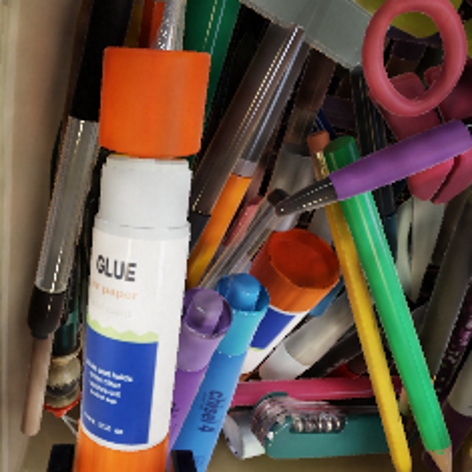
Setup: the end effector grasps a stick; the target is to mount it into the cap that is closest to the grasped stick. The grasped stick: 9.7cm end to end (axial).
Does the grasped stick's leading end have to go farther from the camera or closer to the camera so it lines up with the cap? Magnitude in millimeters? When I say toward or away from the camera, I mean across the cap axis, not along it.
Unclear from this view: somewhere between 5.0 mm closer and 8.0 mm farther. A closer look or another angle would help.

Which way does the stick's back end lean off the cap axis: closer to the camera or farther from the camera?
closer

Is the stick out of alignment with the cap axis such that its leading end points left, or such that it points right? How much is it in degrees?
0°

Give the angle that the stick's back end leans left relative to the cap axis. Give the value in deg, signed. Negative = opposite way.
0

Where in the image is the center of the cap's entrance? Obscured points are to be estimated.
(148, 146)

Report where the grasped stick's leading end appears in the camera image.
(147, 156)

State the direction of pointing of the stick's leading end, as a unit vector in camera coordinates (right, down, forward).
[0.06, -0.98, -0.17]

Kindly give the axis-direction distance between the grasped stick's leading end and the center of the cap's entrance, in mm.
2.4 mm

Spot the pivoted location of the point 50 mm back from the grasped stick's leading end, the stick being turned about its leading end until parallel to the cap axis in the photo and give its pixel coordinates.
(134, 321)

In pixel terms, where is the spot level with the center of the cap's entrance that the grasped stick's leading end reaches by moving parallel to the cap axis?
(148, 147)

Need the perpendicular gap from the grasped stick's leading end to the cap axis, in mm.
1.5 mm
